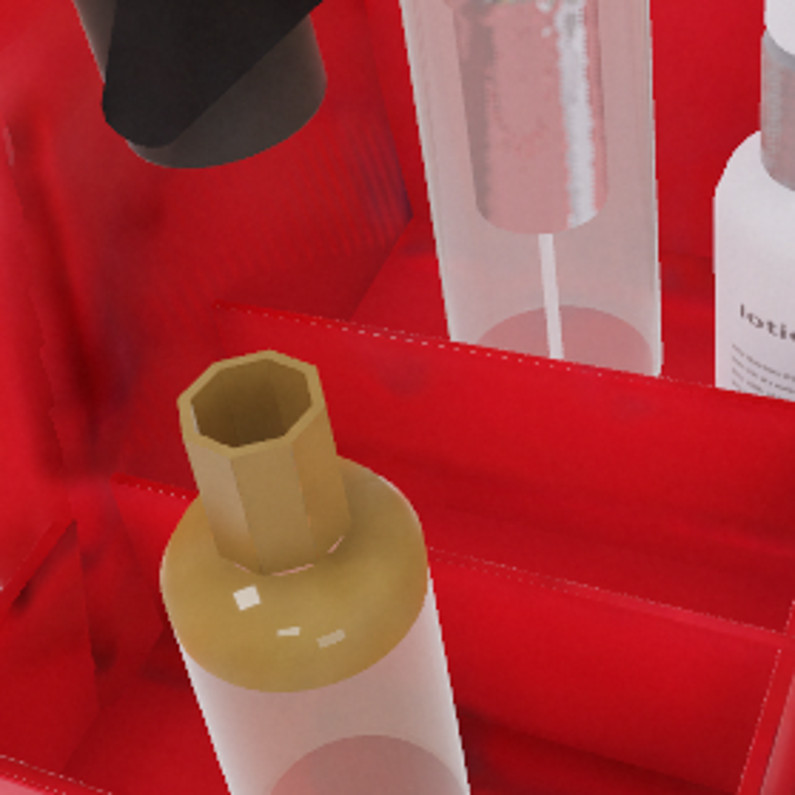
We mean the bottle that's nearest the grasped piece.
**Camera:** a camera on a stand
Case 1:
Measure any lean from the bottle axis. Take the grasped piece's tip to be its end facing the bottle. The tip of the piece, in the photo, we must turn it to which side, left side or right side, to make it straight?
left
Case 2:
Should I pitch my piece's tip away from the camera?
Yes.
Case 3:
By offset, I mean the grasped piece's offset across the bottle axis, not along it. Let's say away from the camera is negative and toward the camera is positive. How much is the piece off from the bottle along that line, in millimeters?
-8.5 mm
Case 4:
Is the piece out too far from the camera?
Yes
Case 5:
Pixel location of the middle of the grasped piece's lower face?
(227, 112)
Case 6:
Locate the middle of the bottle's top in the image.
(251, 402)
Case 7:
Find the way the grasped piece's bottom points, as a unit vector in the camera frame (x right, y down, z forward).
[0.25, 0.77, 0.59]
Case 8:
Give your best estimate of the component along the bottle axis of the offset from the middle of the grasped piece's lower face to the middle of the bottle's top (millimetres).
32.5 mm
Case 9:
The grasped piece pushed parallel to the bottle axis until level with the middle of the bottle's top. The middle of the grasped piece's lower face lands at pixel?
(282, 344)
